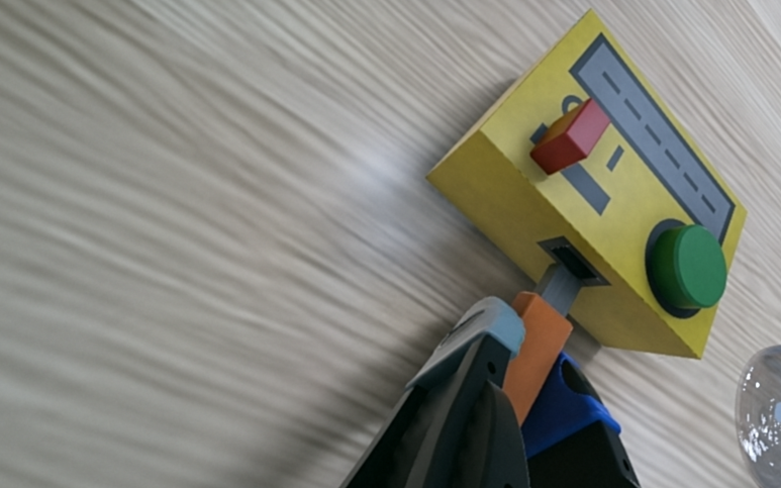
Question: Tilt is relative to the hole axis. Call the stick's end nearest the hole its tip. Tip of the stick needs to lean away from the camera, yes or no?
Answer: Yes
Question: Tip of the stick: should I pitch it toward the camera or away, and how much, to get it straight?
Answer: Away, 6°
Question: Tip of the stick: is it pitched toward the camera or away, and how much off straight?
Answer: Toward, 6°
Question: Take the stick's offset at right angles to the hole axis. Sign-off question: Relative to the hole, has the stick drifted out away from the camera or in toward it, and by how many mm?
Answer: Out away from the camera, 6.2 mm
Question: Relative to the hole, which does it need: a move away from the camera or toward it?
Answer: toward
